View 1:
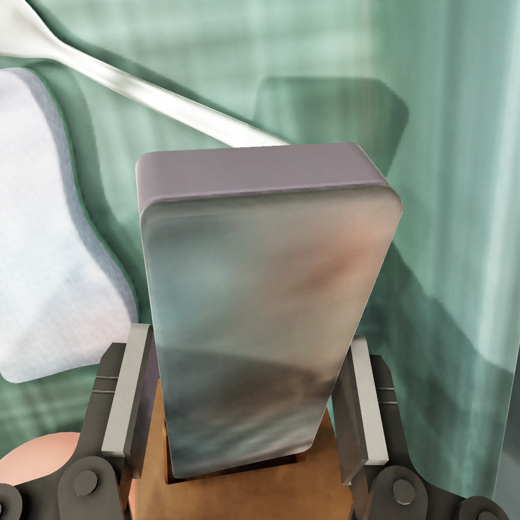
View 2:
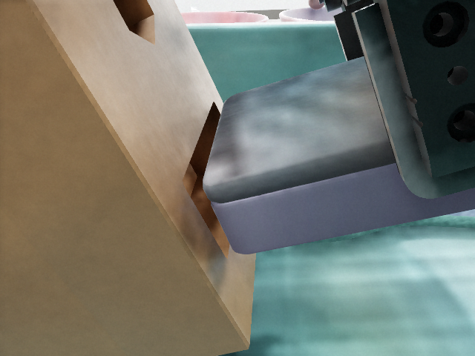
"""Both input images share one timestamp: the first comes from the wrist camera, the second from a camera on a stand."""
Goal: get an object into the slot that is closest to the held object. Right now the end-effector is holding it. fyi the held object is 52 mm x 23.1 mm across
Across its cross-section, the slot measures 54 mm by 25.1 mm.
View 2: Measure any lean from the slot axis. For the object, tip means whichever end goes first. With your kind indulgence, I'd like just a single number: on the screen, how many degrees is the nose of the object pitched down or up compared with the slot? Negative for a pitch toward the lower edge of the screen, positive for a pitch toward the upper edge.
+5°

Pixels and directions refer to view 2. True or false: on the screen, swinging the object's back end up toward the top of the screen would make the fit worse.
False

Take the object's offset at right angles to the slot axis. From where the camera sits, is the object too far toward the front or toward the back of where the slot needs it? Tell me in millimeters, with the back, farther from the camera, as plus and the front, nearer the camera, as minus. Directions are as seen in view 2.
-1.7 mm
